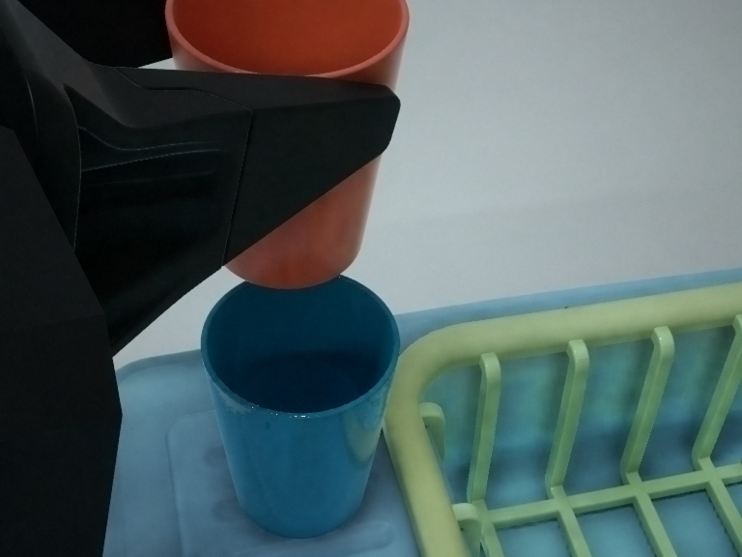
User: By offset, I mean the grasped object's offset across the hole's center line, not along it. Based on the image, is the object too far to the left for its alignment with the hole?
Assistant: Yes
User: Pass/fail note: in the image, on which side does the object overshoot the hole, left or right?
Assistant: Left
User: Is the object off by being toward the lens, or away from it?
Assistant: Away from the lens, 13.5 mm.
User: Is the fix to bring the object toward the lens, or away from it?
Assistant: Toward the lens, 13.5 mm.
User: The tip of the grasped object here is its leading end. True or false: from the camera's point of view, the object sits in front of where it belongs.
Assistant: False
